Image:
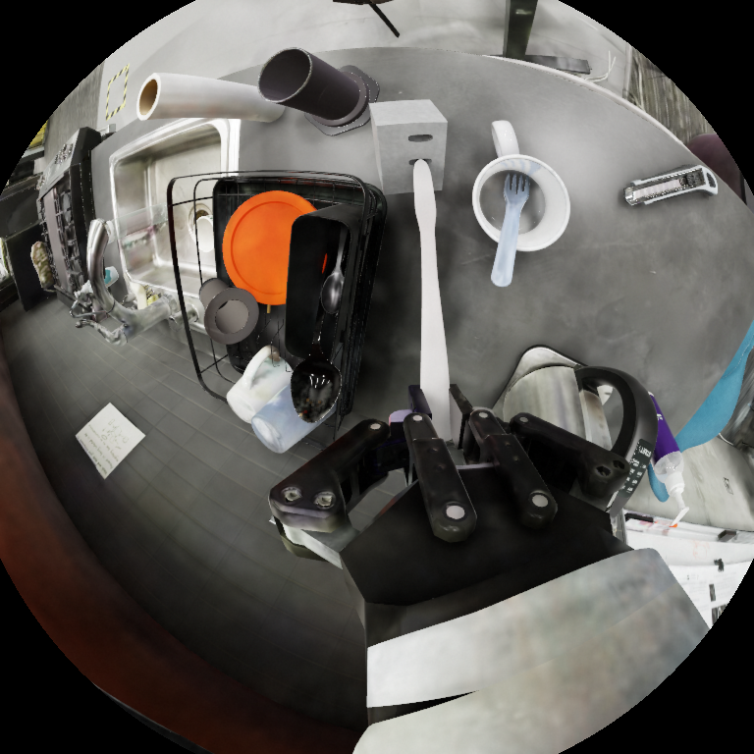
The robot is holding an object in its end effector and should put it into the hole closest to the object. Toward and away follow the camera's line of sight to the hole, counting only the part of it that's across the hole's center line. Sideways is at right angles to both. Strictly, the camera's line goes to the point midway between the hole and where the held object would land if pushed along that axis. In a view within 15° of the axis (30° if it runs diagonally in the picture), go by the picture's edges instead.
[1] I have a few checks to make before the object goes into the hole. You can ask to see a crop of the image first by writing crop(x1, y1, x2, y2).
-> crop(380, 110, 480, 210)
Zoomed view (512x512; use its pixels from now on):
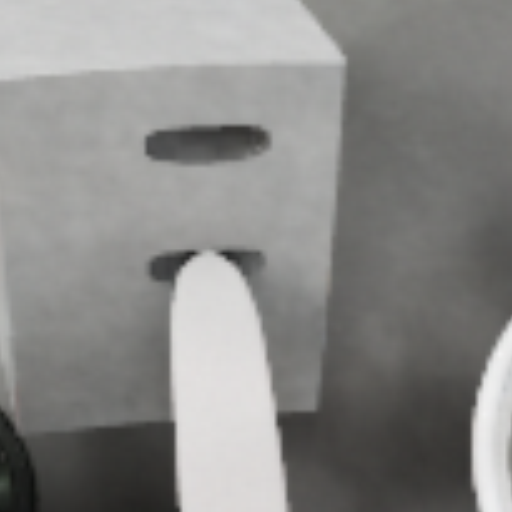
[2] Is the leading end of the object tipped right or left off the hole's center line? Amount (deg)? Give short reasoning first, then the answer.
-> Leading end at [208, 256]
50 mm back along its center line: [230, 454]
If it were straight, that would be at [280, 426]
The difference has a component of 56.9 px left
At about 6.9 px/mm, that's 56.9 / 6.9 = 8.2 mm
Its rear end leans asin(8.2 / 50) = 9° that way, so its leading end points right
Answer: 9 degrees right
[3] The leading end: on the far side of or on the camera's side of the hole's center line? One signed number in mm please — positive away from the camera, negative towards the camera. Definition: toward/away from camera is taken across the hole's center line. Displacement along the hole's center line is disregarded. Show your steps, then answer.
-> Leading end at [208, 256], hole at [206, 267]
Gap along the axis ≈ 2.7 mm
Pushed straight in, it lands at [204, 248]
Its miss has a component of 18.5 px towards the camera
Scale that way ≈ 4.79 px/mm
Offset = 18.5 / 4.79 = 3.9 mm
Answer: -3.9
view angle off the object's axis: 37 degrees
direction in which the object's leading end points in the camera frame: [0.02, -0.98, 0.17]
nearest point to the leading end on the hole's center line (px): [210, 275]
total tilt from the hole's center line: 10 degrees
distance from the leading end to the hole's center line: 4.0 mm
